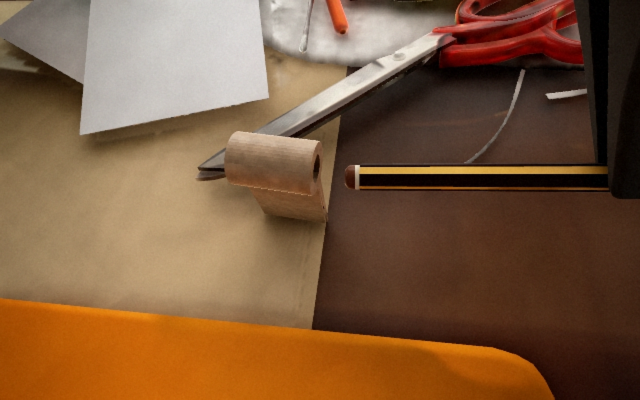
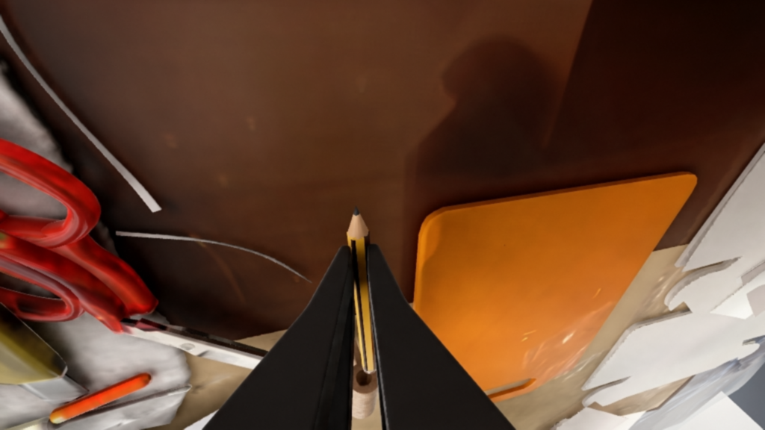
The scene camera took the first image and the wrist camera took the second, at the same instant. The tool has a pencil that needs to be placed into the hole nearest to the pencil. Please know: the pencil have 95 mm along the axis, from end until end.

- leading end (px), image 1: (345, 177)
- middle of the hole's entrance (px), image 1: (316, 168)
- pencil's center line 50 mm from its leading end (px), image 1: (542, 177)
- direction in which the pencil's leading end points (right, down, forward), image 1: [-0.99, -0.01, 0.16]
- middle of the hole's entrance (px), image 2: (364, 377)
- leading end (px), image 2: (369, 368)
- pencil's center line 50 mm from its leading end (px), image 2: (364, 302)
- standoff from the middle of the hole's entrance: 9 mm
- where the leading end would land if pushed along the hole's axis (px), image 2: (368, 378)
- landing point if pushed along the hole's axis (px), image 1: (314, 173)

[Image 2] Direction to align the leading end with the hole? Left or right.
left

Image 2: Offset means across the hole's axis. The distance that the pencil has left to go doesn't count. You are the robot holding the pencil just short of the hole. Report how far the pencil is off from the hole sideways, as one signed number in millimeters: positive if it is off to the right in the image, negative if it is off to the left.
+2 mm

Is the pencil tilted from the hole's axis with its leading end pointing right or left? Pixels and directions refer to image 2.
right

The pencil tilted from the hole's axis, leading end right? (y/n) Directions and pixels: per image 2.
yes

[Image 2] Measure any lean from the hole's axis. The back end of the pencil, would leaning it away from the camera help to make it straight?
Yes

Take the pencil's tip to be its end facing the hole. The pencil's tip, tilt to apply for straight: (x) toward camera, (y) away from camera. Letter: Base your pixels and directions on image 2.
x
